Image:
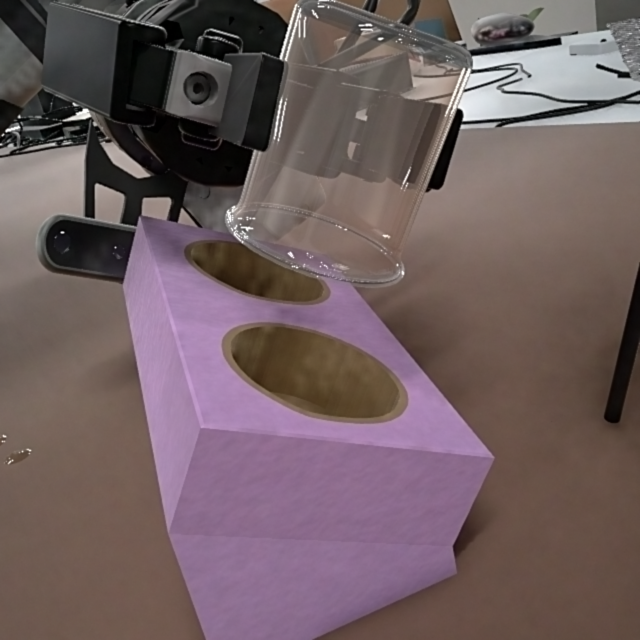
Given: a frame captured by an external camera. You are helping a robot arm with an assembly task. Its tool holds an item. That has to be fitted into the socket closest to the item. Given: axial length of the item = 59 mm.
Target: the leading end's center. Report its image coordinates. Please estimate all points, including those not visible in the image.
(314, 246)
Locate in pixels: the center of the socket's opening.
(315, 369)
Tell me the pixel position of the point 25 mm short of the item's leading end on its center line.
(344, 156)
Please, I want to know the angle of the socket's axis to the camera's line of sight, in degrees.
66°
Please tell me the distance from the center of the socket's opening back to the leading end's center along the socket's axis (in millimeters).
34.1 mm
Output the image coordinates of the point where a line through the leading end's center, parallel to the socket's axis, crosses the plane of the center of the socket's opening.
(277, 357)
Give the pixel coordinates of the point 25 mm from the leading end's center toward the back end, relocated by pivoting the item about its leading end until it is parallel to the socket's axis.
(344, 156)
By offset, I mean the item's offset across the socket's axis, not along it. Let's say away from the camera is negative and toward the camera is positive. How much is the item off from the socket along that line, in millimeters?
+1.3 mm
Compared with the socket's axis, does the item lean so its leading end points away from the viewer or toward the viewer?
Away
